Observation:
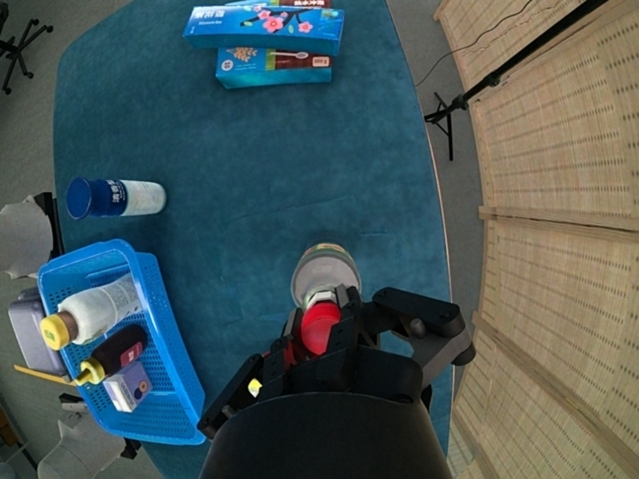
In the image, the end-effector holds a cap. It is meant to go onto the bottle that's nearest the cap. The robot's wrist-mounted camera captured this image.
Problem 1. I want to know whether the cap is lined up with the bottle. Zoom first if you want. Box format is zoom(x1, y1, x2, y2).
zoom(270, 260, 370, 360)
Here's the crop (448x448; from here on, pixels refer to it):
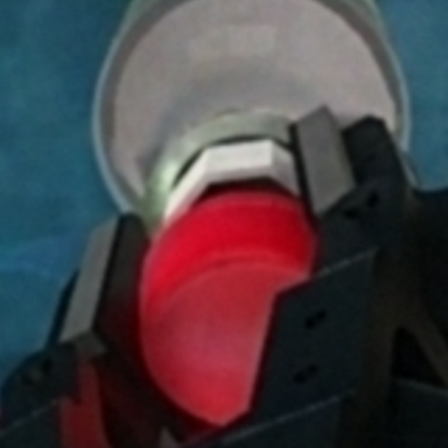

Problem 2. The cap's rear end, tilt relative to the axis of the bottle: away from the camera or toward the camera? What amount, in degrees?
away, 6°

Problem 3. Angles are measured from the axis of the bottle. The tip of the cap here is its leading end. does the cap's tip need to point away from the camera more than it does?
yes

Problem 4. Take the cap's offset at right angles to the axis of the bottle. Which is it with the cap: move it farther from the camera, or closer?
Move it closer to the camera, 4.7 mm.

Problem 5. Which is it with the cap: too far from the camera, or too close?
Too far from the camera, 4.7 mm.

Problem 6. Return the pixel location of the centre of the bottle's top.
[248, 244]

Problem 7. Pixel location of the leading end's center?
[249, 287]

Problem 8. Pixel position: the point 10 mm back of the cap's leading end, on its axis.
[250, 323]

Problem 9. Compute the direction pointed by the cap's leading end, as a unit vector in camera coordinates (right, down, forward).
[0.01, -0.22, 0.98]

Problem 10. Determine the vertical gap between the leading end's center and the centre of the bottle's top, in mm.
5.0 mm

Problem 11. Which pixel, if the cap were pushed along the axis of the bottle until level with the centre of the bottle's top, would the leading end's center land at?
[249, 274]

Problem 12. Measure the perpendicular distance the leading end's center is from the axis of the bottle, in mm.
4.7 mm
